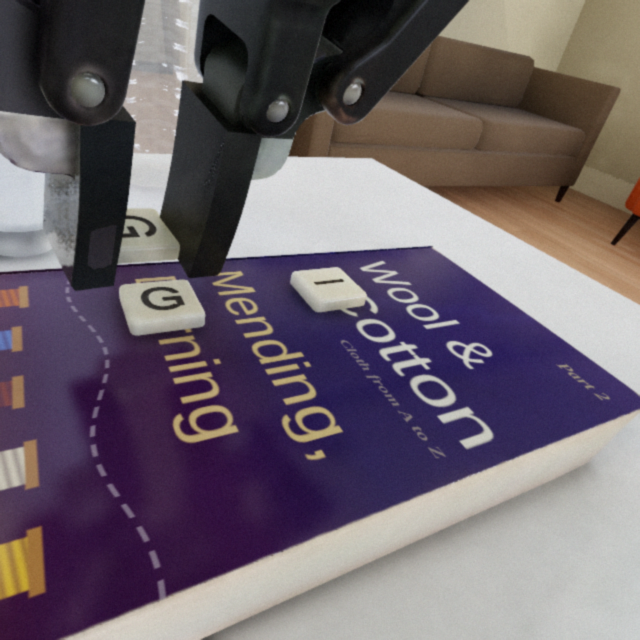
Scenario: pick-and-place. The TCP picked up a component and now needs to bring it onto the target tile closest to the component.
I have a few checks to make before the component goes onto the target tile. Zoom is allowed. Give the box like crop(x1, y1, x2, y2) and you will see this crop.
crop(10, 190, 230, 410)
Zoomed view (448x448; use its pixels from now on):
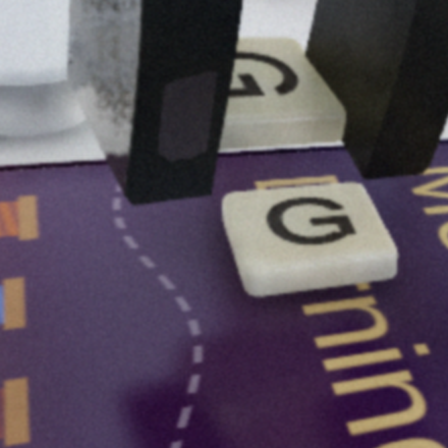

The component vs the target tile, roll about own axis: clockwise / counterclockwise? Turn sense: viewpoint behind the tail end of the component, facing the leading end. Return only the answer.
counterclockwise

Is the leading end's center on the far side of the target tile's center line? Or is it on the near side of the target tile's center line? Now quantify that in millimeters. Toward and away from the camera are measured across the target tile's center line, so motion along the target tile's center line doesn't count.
3.1 mm to the far side

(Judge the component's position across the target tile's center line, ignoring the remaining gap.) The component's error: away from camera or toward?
Away from the camera.

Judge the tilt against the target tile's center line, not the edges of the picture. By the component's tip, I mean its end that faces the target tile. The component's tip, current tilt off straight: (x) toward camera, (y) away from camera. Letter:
y

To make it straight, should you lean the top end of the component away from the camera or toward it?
away

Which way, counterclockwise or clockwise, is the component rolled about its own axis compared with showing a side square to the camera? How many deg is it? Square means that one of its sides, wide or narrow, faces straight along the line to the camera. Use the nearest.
20.3 degrees counterclockwise

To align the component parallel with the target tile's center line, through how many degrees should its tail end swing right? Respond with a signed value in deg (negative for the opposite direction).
-6.2

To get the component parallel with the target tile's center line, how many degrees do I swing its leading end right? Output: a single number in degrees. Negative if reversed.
6.2

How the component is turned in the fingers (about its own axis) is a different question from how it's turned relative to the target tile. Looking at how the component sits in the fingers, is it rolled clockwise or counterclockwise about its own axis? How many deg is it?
1.7 degrees clockwise
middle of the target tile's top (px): [309, 220]
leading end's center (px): [244, 104]
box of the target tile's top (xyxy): [218, 178, 402, 271]
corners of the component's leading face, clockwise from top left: [139, 65], [293, 63], [348, 142], [184, 154]
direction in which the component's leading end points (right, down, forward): [-0.31, 0.76, 0.57]
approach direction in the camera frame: [-0.19, 0.82, 0.55]

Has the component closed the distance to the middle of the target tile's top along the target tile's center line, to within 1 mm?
no
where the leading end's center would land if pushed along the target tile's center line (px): [248, 208]
